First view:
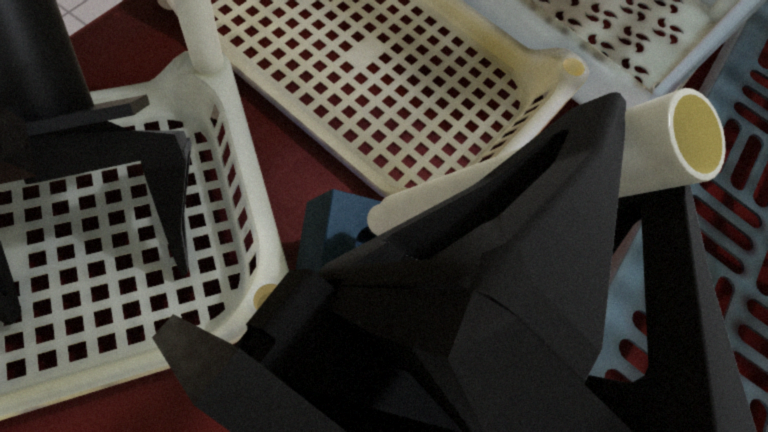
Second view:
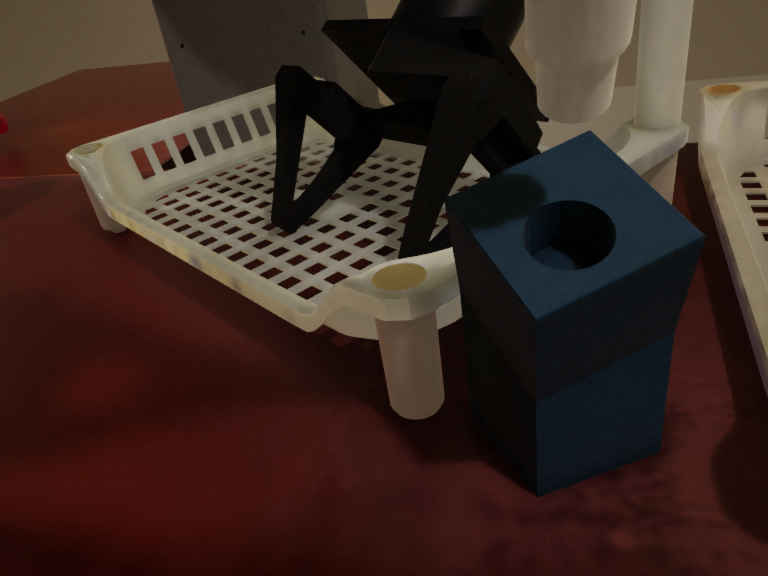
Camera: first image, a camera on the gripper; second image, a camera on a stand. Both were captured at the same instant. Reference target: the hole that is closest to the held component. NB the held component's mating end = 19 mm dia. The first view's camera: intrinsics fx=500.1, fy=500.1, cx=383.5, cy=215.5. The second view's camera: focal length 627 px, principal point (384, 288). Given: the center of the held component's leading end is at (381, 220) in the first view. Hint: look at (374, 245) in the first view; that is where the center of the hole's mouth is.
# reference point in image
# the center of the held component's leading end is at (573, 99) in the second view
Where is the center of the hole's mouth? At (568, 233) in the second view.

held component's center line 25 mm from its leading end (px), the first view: (409, 212)
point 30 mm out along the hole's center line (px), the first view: (402, 240)
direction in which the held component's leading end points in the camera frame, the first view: [-0.47, 0.13, 0.87]
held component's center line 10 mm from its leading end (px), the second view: (576, 57)
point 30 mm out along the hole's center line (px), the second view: (573, 133)
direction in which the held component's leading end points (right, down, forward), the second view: [0.20, 0.56, 0.80]
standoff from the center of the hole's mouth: 27.6 mm
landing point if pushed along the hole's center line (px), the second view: (568, 192)
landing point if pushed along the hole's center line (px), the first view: (357, 227)

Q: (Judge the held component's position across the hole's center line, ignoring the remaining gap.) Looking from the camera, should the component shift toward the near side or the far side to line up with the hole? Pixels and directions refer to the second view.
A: Near side

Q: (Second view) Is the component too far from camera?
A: Yes

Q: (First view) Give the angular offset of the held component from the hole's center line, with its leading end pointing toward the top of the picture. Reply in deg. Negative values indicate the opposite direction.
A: 0
